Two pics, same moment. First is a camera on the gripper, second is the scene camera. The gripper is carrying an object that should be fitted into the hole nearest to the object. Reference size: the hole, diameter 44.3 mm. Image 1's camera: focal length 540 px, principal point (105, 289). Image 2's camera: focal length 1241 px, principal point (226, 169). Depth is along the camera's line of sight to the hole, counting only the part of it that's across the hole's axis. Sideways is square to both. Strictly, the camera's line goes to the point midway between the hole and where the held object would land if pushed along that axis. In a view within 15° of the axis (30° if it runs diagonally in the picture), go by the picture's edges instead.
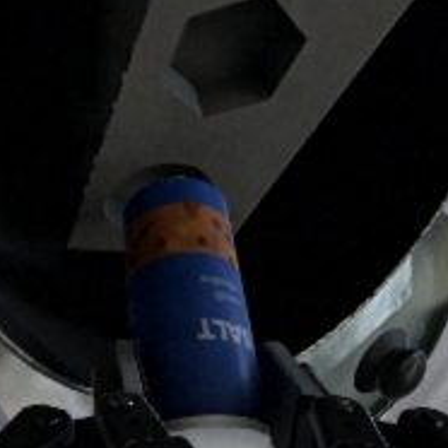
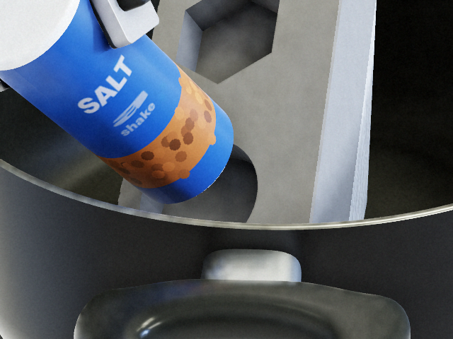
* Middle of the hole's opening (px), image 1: (159, 202)
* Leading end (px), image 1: (173, 213)
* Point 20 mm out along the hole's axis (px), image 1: (167, 242)
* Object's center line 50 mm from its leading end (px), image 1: (188, 329)
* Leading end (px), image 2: (185, 153)
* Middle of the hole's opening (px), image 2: (197, 197)
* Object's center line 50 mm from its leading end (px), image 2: (99, 77)
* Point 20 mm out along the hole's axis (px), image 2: (171, 171)
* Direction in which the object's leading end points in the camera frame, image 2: [0.50, 0.46, 0.74]
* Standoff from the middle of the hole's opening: 13.4 mm
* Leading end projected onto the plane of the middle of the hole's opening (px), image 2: (202, 170)
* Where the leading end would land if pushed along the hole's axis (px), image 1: (167, 185)

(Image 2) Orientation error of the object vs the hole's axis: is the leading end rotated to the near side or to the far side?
Near side

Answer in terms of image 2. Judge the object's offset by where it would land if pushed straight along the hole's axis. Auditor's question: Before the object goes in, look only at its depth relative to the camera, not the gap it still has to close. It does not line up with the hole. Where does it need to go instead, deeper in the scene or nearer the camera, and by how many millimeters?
Nearer the camera, 6.5 mm

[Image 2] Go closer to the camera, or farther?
Closer.
